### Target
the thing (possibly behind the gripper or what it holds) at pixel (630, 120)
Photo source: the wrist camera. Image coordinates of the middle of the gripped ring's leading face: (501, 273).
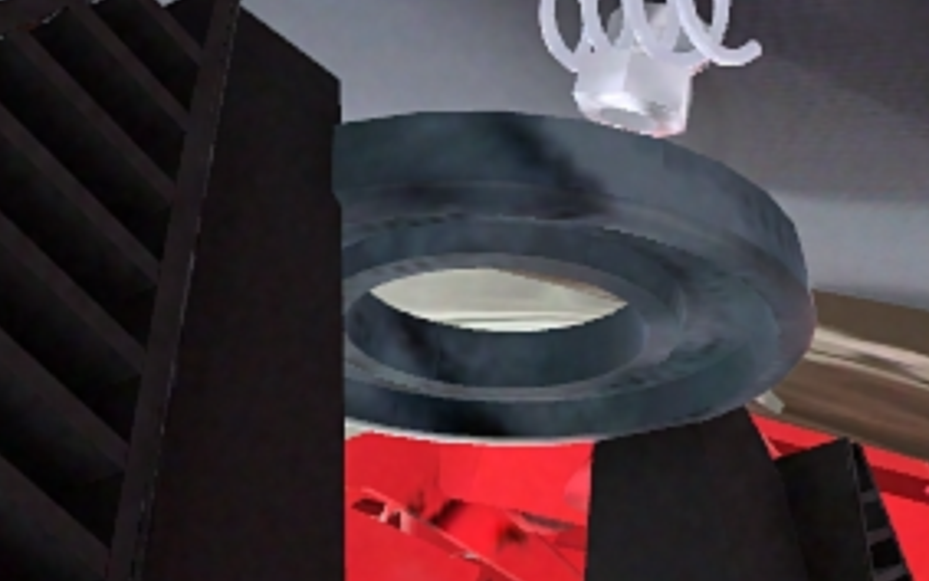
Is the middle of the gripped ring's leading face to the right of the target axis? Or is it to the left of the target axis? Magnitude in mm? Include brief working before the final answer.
Leading end at (501, 273), target at (630, 120)
Gap along the axis ≈ 14.7 mm
Pushed straight on, it lands at (546, 98)
Its miss has a component of 86.6 px left
Scale that way ≈ 12.0 px/mm
Offset = 86.6 / 12.0 = 7.2 mm
So: Left, 7.2 mm
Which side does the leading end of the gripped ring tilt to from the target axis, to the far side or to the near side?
Far side
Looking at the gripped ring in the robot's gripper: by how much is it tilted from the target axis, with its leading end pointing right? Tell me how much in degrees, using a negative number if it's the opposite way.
-10
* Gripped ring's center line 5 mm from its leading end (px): (497, 334)
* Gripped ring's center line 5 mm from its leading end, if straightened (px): (484, 337)
